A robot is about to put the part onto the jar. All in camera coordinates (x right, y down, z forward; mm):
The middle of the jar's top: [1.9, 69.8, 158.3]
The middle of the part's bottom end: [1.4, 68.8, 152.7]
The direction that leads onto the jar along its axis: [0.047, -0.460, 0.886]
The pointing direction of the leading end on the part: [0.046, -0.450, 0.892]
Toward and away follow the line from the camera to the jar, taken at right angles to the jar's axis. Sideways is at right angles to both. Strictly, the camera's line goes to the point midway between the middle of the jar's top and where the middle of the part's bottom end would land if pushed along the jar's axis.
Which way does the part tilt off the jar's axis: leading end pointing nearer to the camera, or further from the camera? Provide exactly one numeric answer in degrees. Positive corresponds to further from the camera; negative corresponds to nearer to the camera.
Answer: 0.7
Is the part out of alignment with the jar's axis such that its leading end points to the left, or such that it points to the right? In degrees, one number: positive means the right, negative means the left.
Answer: -0.1
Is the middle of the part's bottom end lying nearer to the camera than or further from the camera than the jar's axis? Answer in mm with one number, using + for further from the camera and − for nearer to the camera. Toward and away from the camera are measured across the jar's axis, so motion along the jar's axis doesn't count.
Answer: -3.5
